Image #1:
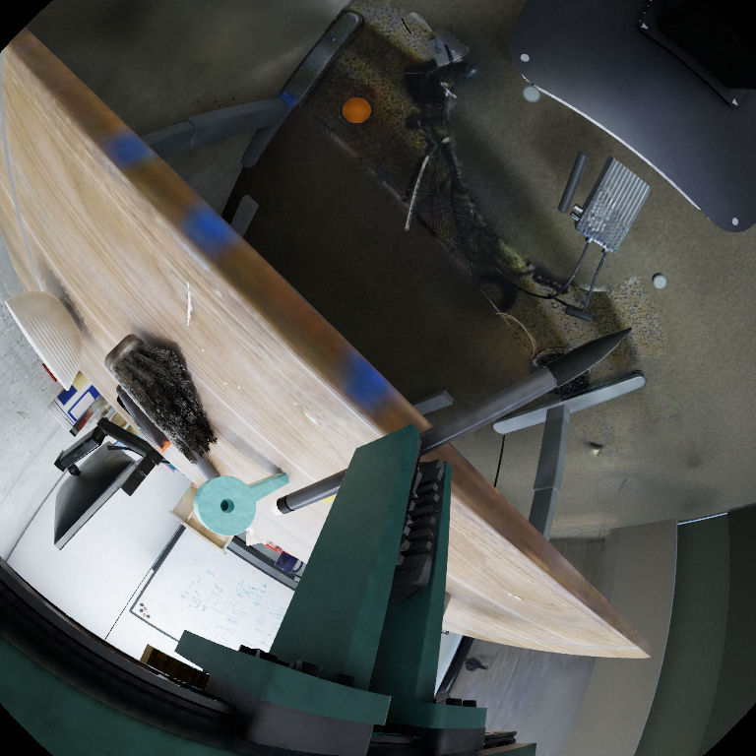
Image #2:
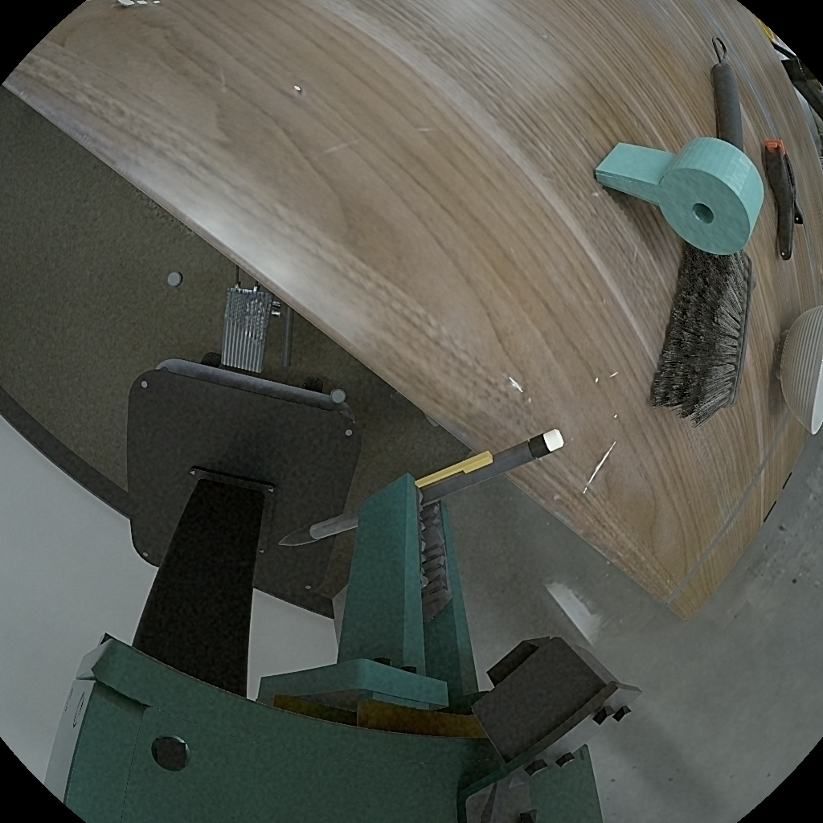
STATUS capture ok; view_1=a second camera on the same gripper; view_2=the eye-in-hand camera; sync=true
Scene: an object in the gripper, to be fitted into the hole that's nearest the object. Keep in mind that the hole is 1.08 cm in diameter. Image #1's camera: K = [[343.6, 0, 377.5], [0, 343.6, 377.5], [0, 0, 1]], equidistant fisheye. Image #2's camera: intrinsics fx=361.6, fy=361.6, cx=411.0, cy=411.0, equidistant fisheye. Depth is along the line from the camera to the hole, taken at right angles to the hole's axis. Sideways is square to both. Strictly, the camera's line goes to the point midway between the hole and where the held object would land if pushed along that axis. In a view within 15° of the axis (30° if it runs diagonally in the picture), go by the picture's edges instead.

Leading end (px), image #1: [275, 508]
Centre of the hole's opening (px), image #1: [227, 505]
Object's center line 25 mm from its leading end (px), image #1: [316, 491]
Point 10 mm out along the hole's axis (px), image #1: [230, 506]
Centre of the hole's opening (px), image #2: [702, 213]
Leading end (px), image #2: [560, 436]
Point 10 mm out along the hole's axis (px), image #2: [695, 226]
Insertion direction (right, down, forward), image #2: [0.64, -0.76, -0.09]
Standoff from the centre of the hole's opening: 116.9 mm
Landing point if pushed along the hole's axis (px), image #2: [704, 218]
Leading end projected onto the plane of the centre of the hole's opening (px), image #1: [224, 503]

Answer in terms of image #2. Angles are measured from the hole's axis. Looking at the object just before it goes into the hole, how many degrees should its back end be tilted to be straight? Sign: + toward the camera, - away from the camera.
+15°

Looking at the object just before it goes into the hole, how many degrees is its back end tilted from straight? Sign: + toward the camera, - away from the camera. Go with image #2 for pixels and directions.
-15°

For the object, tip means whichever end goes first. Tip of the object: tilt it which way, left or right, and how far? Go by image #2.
27° to the left

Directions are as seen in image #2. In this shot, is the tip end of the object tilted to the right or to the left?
It's tilted to the right.

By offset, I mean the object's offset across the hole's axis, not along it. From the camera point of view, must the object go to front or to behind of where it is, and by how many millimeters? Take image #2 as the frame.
To front, 2.1 mm

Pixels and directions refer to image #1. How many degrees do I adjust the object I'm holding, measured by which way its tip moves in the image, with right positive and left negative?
23°

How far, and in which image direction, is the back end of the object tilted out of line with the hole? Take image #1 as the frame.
23° to the right
